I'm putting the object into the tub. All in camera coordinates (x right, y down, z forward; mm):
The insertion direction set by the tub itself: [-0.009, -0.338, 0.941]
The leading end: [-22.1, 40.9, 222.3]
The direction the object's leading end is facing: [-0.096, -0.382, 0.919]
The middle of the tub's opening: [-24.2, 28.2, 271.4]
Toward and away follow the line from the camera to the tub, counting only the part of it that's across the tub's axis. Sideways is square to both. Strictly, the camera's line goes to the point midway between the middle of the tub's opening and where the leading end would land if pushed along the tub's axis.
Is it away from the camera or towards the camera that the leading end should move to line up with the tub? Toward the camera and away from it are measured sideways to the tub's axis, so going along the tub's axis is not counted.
away
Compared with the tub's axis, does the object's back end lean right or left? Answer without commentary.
right
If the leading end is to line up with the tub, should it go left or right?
left
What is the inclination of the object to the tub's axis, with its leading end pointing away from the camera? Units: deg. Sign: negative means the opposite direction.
-1.9
